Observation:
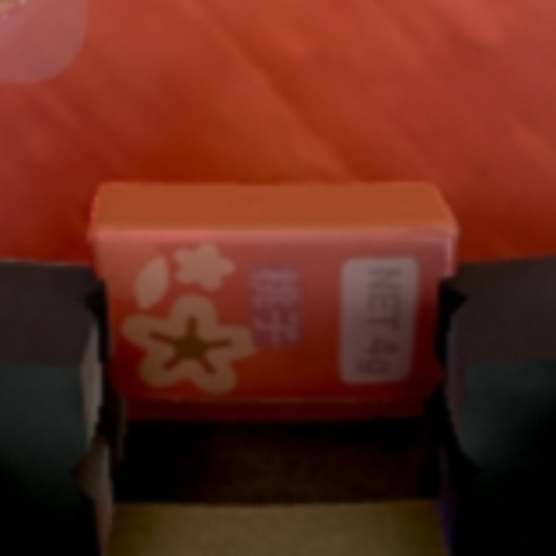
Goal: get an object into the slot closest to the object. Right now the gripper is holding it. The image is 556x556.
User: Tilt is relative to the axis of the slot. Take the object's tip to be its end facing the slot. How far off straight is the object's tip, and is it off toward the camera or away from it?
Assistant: 6.1°, away from the camera

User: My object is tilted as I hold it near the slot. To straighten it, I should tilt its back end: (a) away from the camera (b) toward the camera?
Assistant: a

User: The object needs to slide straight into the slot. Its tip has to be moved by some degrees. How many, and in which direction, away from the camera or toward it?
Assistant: 6.1 degrees, toward the camera.
